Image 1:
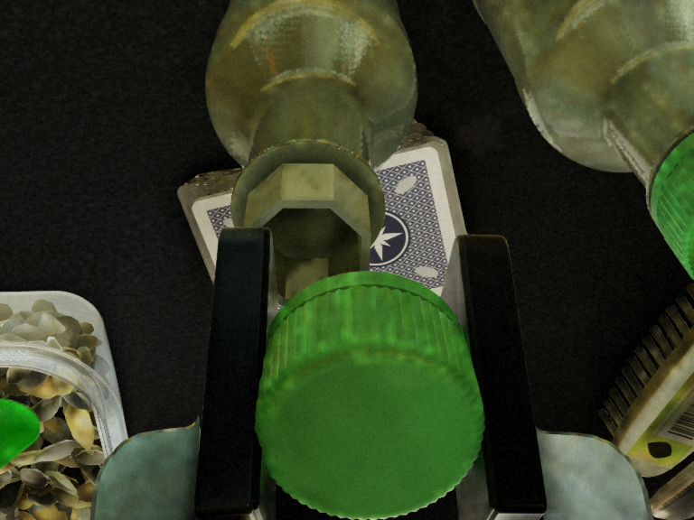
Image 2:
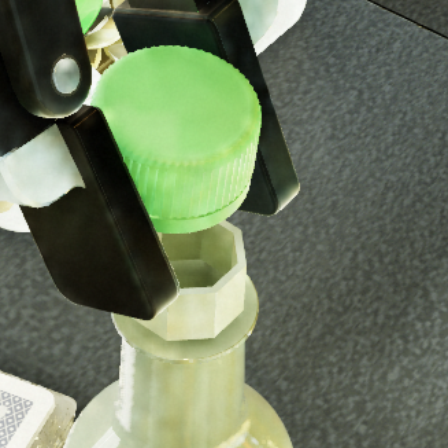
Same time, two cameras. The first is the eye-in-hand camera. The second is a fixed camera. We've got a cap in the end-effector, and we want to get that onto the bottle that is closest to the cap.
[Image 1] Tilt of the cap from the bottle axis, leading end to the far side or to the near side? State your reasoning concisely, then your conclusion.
If it were straight, the cap would be seen about 40° from end-on
It's seen about 35° from end-on
Its rear end leans 40 - 35 = 5° to the near side, so its leading end points to the far side
So: Far side

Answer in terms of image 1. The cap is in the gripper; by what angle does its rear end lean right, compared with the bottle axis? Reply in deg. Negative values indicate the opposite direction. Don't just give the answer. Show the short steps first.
Leading end at (364, 359)
10 mm back along its center line: (368, 408)
If it were straight, that would be at (367, 414)
The difference has a component of 0.5 px right
At about 8.5 px/mm, that's 0.5 / 8.5 = 0.1 mm
Its rear end leans asin(0.1 / 10) = 1° that way, so its leading end points left
So: 1

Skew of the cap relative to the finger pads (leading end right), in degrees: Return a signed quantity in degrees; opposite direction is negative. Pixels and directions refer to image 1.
0

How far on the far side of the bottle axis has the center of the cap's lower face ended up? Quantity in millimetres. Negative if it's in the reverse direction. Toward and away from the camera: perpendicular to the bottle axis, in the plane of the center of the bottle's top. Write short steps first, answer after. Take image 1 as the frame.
Image 1: leading end at (364, 359), bottle at (306, 255)
Image 2: leading end at (168, 169), bottle at (187, 250)
Let g be the gap along the axis, d the offset away from image 1's camera, and s the offset to the right in image 1
s ≈ 8.0 mm
In image 1 it looks 13.1 mm out along the axis: 0.55 g + 0.84 d - 0.05 s = 13.1
In image 2 it looks -3.4 mm across the axis (right is positive): -0.8 d - 0.59 s = -3.4
Solving: g = 27.1 mm, d = -1.6 mm
So: -1.6

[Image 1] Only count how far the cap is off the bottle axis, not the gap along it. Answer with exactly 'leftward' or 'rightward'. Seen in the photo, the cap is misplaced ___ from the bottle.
rightward
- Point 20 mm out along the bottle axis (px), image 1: (303, 336)
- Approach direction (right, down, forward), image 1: [-0.02, -0.55, 0.83]
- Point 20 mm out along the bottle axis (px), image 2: (190, 168)
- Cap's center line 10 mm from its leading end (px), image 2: (174, 127)
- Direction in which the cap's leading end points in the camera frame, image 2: [-0.17, 0.63, 0.75]
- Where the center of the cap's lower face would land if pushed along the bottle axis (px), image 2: (165, 282)
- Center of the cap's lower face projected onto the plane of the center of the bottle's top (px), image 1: (357, 245)

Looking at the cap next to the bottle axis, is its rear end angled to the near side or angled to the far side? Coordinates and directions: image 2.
Near side

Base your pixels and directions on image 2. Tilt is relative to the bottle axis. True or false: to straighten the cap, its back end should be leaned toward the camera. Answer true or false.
false
